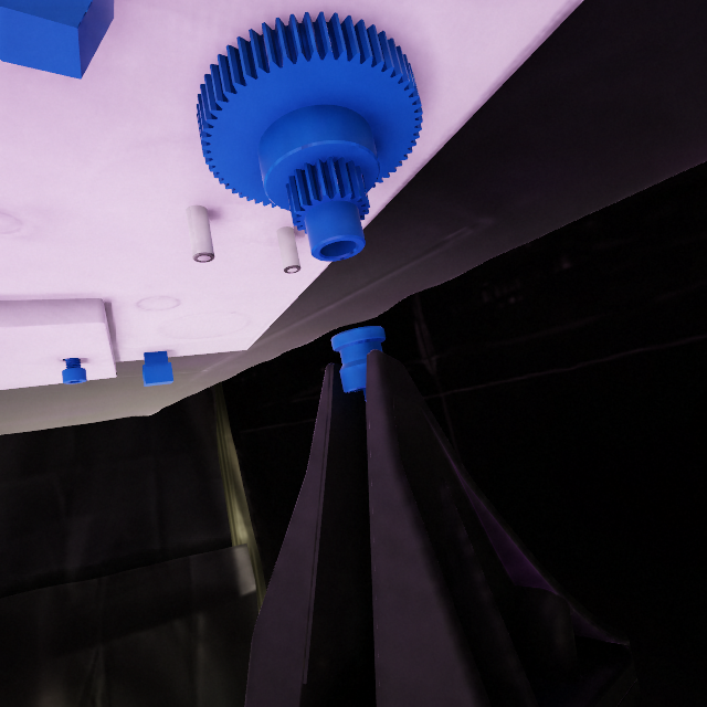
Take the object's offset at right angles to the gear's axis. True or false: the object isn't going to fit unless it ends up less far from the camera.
True

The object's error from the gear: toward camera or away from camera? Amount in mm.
Away from camera, 1.7 mm.

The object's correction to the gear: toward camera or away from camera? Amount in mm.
Toward camera, 1.7 mm.
